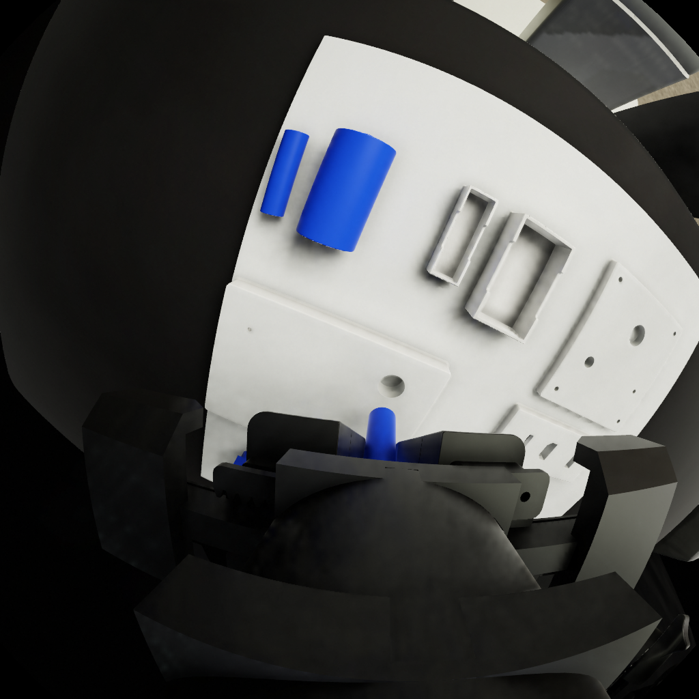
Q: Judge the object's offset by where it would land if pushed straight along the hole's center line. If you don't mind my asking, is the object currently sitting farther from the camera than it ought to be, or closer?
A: farther
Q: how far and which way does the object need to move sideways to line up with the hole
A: 5.4 mm right
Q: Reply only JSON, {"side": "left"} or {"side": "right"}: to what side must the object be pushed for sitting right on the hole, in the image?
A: {"side": "right"}
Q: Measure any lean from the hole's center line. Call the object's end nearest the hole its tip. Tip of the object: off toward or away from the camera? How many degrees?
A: Away, 2°
